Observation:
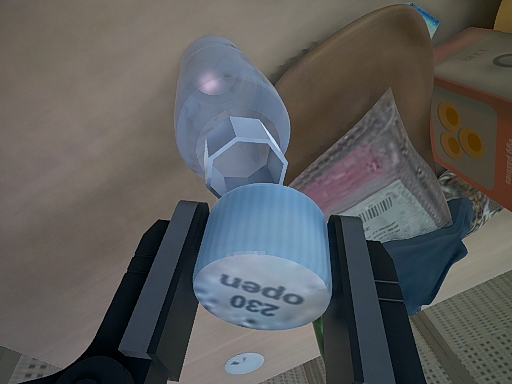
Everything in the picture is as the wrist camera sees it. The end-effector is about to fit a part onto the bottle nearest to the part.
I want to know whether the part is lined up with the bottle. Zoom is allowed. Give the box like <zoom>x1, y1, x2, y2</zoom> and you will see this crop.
<zoom>140, 40, 440, 340</zoom>
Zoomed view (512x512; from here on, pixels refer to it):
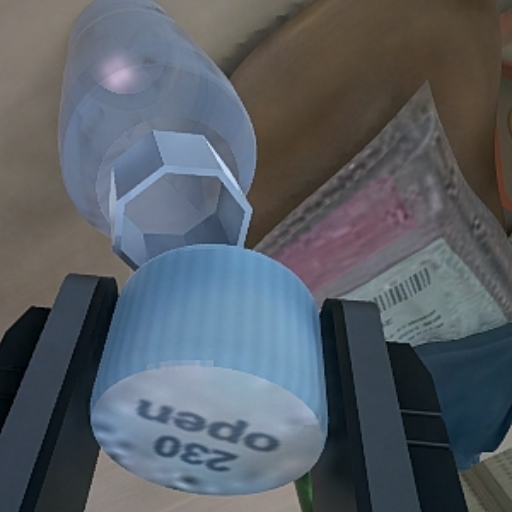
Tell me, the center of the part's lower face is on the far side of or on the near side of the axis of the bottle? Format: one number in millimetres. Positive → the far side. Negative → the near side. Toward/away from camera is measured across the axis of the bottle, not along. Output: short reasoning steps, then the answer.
Leading end at (216, 320), bottle at (183, 230)
Gap along the axis ≈ 20.6 mm
Pushed straight on, it lands at (194, 254)
Its miss has a component of 26.7 px to the far side
Scale that way ≈ 4.15 px/mm
Offset = 26.7 / 4.15 = 6.4 mm
Final answer: 6.4
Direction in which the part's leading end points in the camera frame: [0.10, -0.62, 0.78]
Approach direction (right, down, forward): [-0.19, -0.56, 0.81]
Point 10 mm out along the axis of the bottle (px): (192, 258)
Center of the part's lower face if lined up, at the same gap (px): (203, 294)
